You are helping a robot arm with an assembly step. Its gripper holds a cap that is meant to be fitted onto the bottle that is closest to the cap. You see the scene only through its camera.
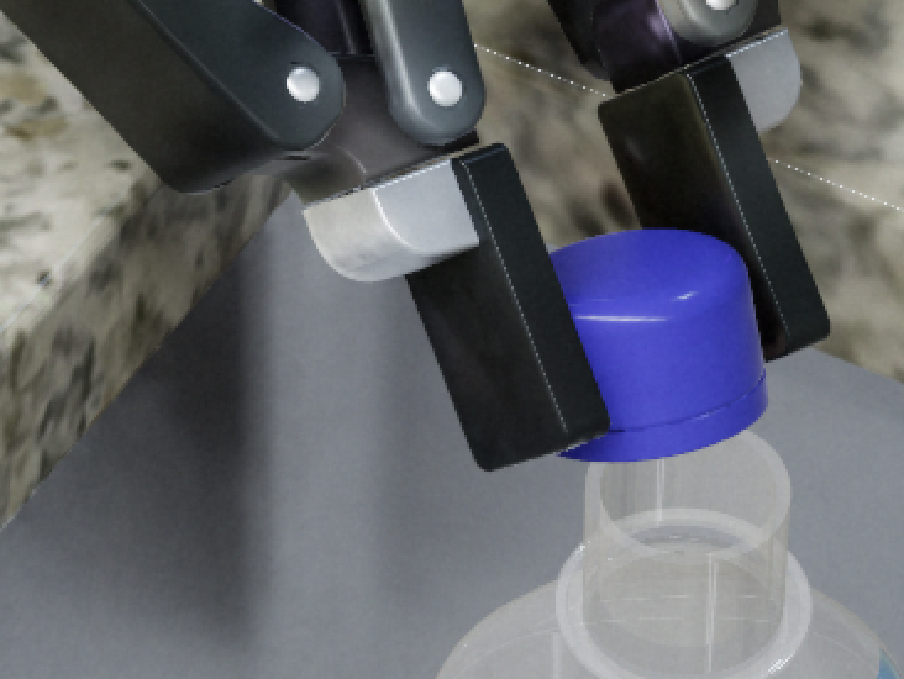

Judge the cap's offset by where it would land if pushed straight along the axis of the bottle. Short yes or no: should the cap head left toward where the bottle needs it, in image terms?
No
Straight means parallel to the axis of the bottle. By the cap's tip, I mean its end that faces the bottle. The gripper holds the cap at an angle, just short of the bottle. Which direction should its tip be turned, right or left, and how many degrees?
Left, 9 degrees
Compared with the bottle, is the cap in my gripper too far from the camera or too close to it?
It's too far from the camera.
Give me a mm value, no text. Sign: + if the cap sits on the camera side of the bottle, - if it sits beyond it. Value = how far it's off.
-5
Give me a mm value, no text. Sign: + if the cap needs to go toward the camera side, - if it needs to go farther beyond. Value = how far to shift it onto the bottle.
5
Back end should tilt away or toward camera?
toward
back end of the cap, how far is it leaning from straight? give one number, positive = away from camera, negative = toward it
+24°
